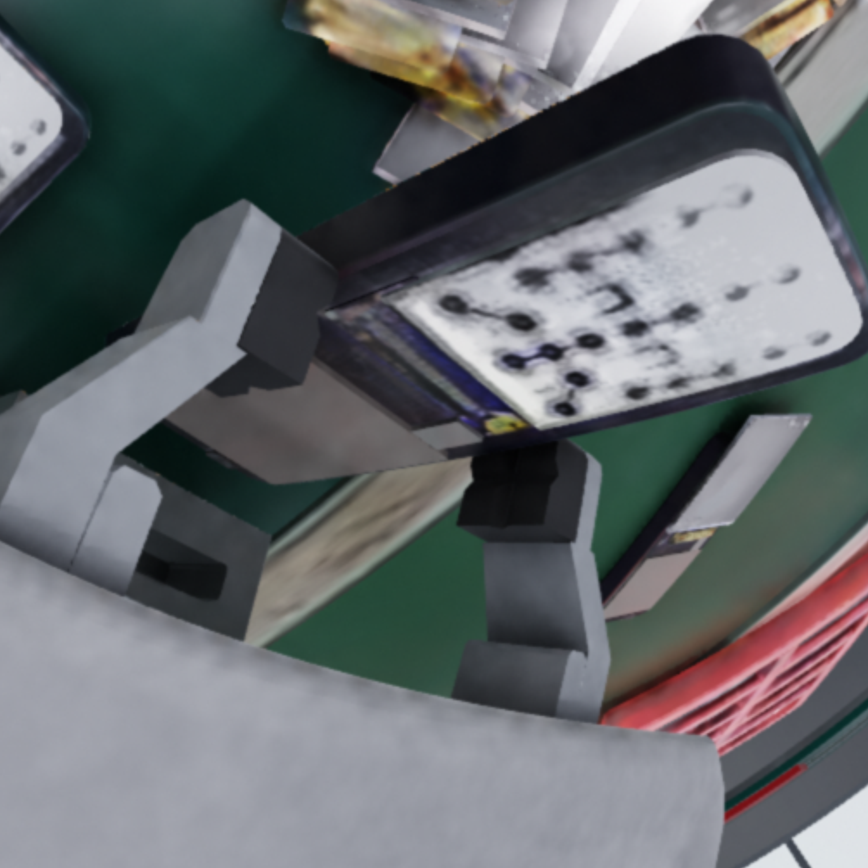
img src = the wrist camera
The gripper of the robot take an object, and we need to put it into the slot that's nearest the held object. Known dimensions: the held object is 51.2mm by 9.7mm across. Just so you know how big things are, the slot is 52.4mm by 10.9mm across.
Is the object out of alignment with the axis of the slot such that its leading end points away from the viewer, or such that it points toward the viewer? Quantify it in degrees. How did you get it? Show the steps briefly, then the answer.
Leading end at [182, 418]
50 mm back along its center line: [337, 377]
If it were straight, that would be at [355, 376]
The difference has a component of 16.7 px toward the viewer
At about 3.97 px/mm, that's 16.7 / 3.97 = 4.2 mm
Its rear end leans asin(4.2 / 50) = 5° that way, so its leading end points away from the viewer
Final answer: away, 5°
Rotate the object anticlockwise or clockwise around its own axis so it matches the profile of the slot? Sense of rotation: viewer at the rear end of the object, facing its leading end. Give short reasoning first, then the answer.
Across its leading end, its midline runs from [175, 436] to [190, 401]
Matched to the slot, that would run from [176, 437] to [189, 401]
So it's rolled about 2° clockwise
Final answer: anticlockwise
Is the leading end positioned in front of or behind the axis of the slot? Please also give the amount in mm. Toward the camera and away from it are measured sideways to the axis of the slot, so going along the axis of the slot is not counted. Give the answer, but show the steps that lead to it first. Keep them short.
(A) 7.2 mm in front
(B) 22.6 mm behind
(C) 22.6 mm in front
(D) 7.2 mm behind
Leading end at [182, 418], slot at [135, 545]
Gap along the axis ≈ 15.3 mm
Pushed straight in, it lands at [145, 427]
Its miss has a component of 26.5 px away from the viewer
Scale that way ≈ 3.7 px/mm
Offset = 26.5 / 3.7 = 7.2 mm
Final answer: D
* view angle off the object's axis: 32°
